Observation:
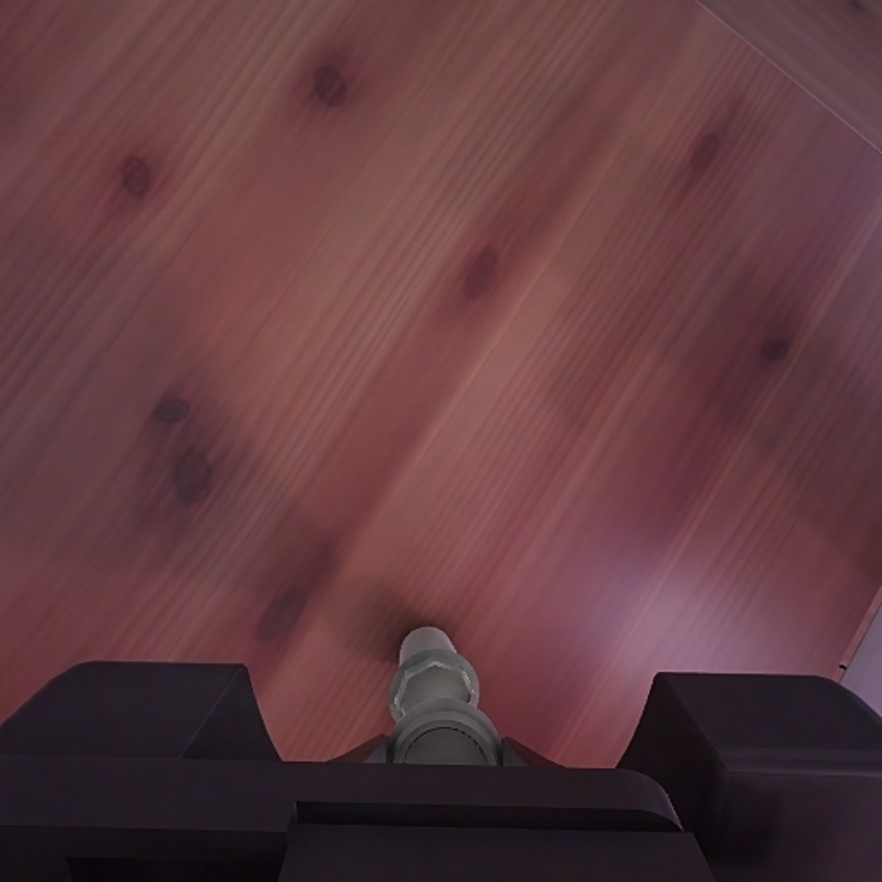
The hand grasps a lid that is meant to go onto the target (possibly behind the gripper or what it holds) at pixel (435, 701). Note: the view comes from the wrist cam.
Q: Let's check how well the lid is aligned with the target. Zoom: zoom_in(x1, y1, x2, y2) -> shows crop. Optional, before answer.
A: zoom_in(310, 580, 560, 830)
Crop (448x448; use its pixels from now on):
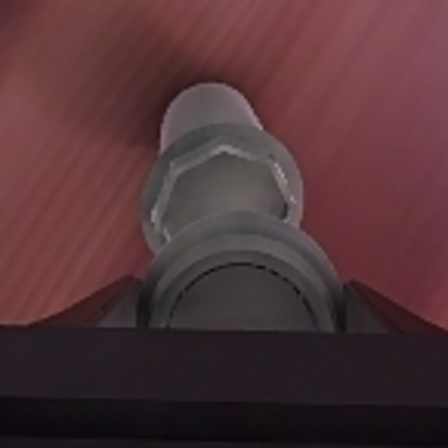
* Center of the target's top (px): (225, 216)
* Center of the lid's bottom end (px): (241, 320)
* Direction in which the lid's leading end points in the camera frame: [0.01, 0.08, 1.00]
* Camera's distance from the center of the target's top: 19.3 cm
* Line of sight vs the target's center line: 31.7 degrees
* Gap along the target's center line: 32.8 mm
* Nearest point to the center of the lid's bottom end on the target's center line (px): (248, 331)
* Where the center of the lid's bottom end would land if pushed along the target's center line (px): (219, 207)

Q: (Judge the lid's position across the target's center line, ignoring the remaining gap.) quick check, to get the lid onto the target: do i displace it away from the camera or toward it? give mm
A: away from the camera, 2.2 mm

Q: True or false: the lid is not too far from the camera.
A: True

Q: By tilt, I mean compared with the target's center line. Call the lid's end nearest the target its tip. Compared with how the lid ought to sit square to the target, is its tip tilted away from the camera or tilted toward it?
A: Away from the camera

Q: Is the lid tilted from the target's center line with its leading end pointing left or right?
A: Right

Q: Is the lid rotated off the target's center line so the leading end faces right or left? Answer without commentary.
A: Right
